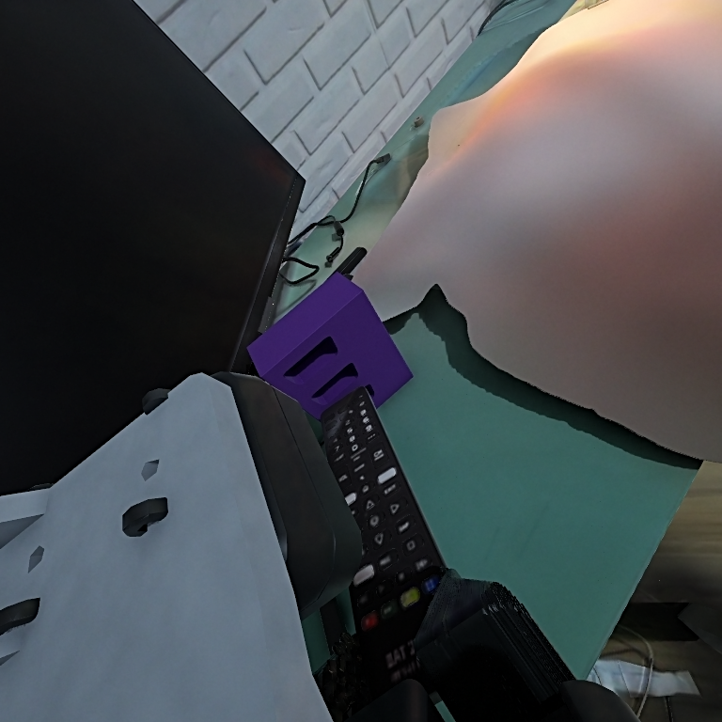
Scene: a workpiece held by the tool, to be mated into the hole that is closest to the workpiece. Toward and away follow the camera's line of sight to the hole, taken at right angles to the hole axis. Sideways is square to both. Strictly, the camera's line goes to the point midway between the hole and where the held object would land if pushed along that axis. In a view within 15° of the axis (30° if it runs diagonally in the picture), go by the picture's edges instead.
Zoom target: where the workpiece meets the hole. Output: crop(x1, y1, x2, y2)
crop(200, 270, 540, 610)
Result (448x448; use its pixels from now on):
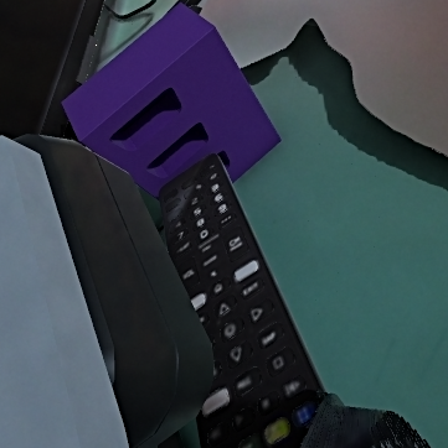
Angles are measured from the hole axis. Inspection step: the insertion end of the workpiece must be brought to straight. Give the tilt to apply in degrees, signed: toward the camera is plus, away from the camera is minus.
15°
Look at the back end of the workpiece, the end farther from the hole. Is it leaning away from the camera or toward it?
Toward it
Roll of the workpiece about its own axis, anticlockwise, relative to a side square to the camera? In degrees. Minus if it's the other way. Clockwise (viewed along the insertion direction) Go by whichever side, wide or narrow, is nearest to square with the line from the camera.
20
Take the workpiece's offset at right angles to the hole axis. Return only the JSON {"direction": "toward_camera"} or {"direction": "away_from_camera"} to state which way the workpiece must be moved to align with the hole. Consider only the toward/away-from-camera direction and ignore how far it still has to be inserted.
{"direction": "toward_camera"}
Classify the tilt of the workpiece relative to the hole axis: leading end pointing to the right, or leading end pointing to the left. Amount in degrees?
Right, 11 degrees
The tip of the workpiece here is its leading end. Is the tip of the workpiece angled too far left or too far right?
Too far right
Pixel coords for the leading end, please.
(193, 177)
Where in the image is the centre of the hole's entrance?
(179, 152)
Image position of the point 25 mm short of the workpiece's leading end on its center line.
(200, 202)
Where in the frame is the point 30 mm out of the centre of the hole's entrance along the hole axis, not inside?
(201, 181)
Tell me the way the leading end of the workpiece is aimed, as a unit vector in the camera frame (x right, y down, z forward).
[-0.22, -0.45, 0.86]
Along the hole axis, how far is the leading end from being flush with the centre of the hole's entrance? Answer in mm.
15.2 mm
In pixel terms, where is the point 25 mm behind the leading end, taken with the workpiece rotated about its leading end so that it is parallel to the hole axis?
(212, 203)
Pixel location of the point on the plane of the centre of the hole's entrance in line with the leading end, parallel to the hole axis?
(182, 163)
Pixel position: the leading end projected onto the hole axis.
(190, 166)
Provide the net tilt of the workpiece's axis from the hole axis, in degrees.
19 degrees
